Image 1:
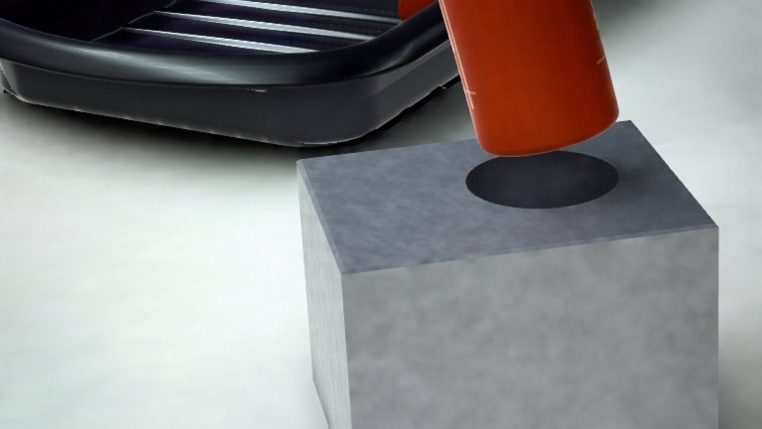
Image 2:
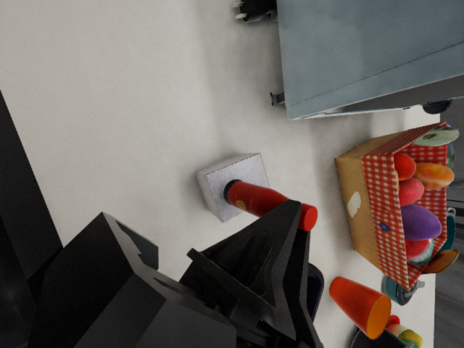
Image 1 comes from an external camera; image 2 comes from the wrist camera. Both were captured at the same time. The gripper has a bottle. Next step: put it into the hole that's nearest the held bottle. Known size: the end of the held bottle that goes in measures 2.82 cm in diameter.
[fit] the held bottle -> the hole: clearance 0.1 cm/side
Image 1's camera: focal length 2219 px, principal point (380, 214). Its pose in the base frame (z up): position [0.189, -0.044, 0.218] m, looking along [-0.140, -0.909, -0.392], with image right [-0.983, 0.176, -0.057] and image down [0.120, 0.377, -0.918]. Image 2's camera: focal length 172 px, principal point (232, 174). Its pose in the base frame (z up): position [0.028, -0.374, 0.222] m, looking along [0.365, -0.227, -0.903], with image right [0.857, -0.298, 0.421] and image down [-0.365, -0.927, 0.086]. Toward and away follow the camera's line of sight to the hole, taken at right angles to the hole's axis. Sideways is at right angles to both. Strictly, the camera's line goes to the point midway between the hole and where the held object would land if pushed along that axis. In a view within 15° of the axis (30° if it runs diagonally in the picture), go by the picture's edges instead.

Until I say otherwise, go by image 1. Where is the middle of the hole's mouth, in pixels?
(542, 178)
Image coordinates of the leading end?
(552, 136)
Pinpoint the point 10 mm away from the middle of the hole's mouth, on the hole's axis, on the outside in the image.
(540, 131)
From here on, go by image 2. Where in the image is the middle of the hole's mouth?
(235, 192)
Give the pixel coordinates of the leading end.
(237, 193)
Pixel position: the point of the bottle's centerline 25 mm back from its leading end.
(254, 199)
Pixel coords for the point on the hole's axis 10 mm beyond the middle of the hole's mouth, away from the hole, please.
(240, 194)
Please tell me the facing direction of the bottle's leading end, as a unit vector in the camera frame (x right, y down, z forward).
[-0.62, -0.14, 0.77]
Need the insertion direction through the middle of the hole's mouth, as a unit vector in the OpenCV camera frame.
[-0.42, -0.09, 0.90]
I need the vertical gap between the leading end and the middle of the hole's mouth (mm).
9.2
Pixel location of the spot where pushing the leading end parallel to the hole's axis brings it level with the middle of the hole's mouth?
(234, 192)
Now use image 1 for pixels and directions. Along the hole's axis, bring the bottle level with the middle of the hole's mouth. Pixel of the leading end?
(553, 179)
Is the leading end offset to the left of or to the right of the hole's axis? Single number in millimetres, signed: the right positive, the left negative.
2.2
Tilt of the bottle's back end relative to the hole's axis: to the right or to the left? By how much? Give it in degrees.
13 degrees left
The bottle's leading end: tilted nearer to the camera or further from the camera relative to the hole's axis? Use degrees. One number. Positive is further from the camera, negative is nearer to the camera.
-5
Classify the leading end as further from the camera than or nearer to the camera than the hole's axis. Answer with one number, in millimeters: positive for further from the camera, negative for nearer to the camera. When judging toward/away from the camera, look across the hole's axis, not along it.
-0.8
